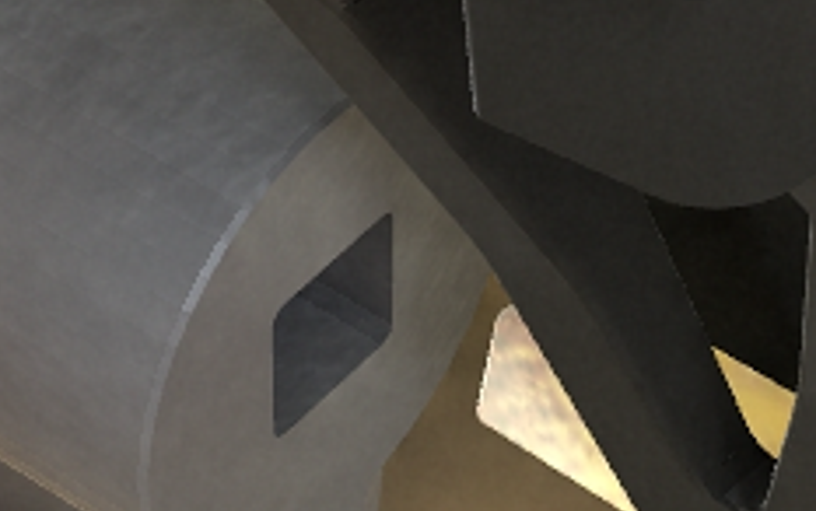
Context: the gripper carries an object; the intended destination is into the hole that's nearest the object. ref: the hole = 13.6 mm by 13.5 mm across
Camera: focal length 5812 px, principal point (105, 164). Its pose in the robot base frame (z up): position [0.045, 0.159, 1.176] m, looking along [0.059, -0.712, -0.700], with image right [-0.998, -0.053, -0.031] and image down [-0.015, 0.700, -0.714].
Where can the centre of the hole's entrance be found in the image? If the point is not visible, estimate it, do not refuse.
(333, 325)

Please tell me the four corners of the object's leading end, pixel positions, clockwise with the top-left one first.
(493, 308), (566, 261), (542, 372), (469, 419)

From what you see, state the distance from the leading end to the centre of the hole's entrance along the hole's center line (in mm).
12.8 mm

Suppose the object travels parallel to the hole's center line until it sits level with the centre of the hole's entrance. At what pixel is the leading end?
(377, 259)

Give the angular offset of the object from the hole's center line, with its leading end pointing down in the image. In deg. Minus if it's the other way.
-0.9

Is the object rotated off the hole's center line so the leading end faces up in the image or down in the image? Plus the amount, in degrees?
Up, 0.9°

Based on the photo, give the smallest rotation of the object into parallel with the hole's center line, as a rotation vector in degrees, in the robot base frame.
[1, 1, 0]

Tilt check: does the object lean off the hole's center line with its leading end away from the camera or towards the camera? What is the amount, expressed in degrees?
Towards, 0.6°

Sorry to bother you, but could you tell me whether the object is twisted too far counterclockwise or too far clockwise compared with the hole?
Clockwise

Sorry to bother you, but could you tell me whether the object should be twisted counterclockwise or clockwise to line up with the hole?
Counterclockwise

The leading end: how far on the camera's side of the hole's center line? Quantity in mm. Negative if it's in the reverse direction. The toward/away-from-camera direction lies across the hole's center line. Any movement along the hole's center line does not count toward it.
-0.7

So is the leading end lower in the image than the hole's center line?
No

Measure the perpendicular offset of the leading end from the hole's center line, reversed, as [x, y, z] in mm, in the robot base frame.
[3.0, 3.9, -2.9]

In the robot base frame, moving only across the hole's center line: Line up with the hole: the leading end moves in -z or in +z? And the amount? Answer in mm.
-z, 2.9 mm
